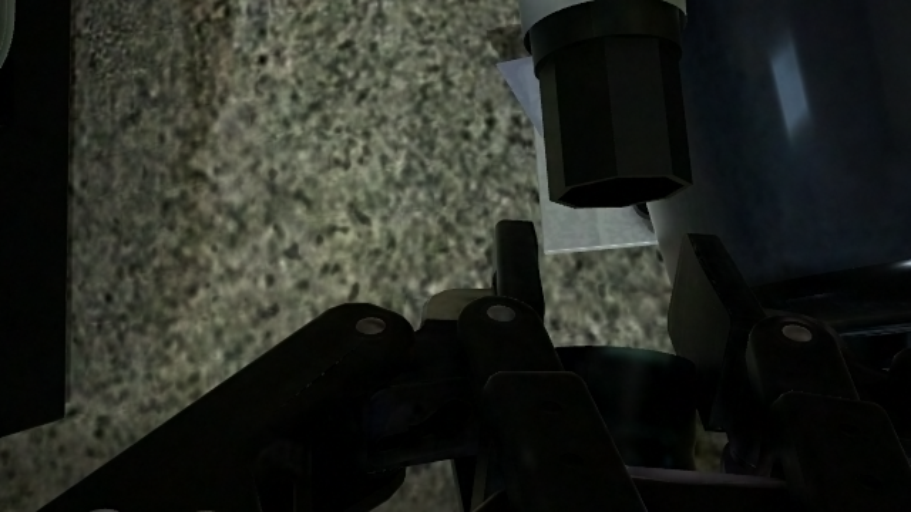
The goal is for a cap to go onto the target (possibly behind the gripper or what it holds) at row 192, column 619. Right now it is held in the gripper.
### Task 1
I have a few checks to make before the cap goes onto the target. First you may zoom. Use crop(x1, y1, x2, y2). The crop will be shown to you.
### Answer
crop(360, 20, 800, 460)
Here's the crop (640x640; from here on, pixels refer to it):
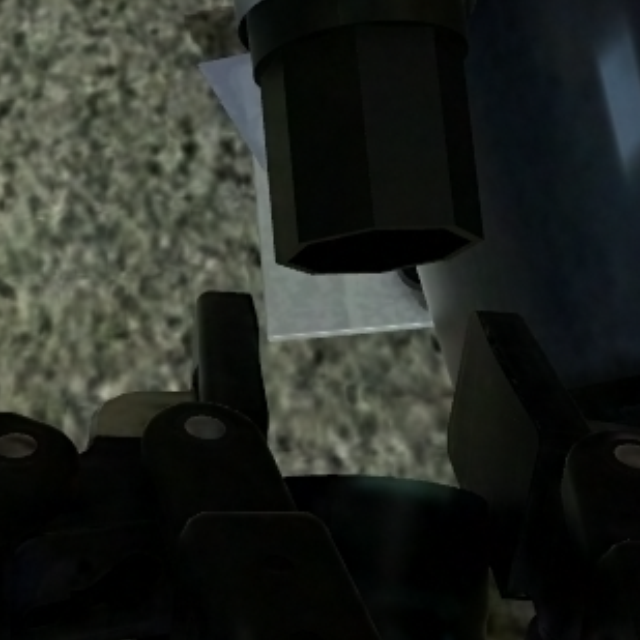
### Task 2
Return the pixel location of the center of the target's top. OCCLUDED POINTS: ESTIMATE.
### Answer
[377, 251]
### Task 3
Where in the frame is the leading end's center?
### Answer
[359, 501]
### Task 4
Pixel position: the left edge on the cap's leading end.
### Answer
[235, 496]
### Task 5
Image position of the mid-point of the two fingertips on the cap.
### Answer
[350, 362]
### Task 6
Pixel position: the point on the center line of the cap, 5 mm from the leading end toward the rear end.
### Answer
[358, 541]
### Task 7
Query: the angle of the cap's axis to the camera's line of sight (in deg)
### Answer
79
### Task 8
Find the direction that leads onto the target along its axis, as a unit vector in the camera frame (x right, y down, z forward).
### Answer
[-0.06, -0.98, 0.17]
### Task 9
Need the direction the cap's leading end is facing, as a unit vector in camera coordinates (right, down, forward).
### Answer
[0.08, -0.95, 0.30]
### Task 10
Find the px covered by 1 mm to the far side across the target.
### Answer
1.8
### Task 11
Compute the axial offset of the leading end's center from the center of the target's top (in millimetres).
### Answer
30.9
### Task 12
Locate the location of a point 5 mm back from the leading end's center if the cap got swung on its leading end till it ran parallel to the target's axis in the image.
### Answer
[363, 541]
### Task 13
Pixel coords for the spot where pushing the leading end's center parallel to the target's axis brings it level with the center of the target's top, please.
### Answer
[336, 259]
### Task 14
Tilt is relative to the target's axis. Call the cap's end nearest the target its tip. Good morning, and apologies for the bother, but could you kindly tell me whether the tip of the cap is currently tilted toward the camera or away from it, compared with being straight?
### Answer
Away
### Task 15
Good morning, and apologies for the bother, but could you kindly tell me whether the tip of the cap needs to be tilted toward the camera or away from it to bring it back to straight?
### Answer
Toward
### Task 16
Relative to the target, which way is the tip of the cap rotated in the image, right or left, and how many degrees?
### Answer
Right, 6 degrees
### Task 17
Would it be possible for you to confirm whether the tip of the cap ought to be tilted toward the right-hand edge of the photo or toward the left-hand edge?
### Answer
It ought to be tilted toward the left-hand edge.
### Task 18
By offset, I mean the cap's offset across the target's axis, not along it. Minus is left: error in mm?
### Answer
-5.2 mm
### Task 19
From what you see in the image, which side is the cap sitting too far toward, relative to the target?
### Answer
The left
